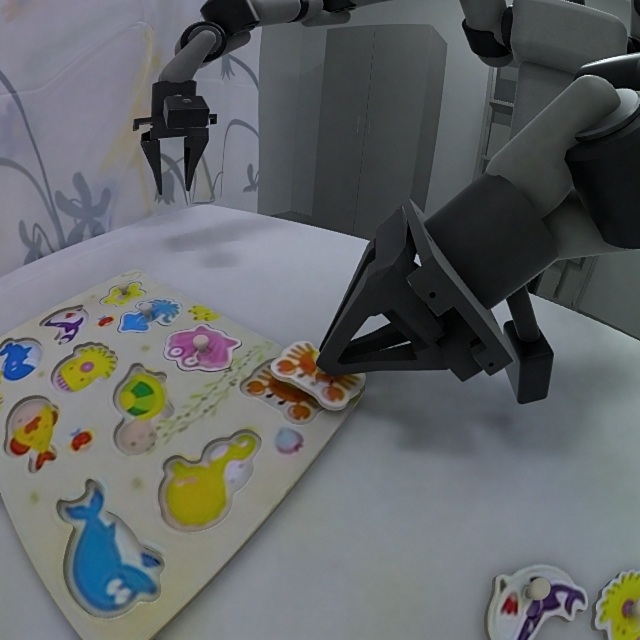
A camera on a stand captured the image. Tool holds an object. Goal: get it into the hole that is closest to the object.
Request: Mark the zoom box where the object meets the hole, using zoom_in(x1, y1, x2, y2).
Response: zoom_in(180, 280, 470, 570)
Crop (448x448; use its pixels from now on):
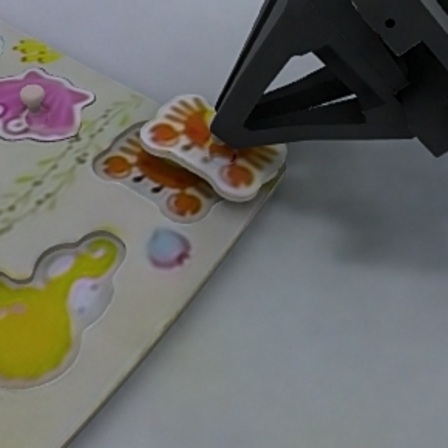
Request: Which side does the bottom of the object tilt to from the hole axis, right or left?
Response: left
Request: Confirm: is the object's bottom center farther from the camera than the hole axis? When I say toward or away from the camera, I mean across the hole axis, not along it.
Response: yes
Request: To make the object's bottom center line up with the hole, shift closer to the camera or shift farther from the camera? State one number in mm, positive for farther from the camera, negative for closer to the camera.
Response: -7.6
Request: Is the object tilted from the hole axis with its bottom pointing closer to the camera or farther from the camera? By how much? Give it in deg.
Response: 2° farther
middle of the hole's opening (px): [166, 167]
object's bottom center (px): [213, 146]
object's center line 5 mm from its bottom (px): [215, 137]
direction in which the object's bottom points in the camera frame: [-0.17, 0.81, 0.56]
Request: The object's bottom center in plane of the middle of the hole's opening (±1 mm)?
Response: no
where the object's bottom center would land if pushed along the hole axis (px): [211, 158]
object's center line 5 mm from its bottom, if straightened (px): [213, 137]
